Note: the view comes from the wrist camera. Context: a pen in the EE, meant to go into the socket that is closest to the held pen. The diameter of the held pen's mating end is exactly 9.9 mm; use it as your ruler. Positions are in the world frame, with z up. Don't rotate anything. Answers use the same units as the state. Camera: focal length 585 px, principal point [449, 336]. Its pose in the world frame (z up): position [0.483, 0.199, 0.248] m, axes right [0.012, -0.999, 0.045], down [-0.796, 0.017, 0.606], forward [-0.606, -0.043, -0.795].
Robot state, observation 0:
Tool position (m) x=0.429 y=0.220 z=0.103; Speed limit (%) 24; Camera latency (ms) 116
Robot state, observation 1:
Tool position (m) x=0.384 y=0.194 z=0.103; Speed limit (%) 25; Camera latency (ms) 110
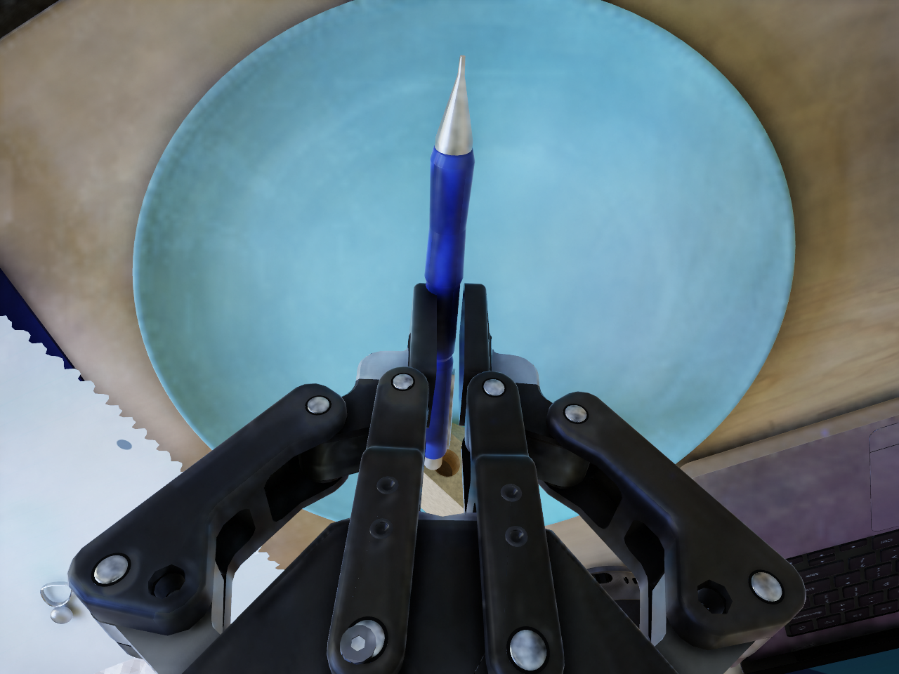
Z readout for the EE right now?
0.103 m
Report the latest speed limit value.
25%
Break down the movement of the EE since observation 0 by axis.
x=-0.045 y=-0.026 z=0.000
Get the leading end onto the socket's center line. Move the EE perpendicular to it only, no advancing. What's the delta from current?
x=0.000 y=-0.008 z=-0.005
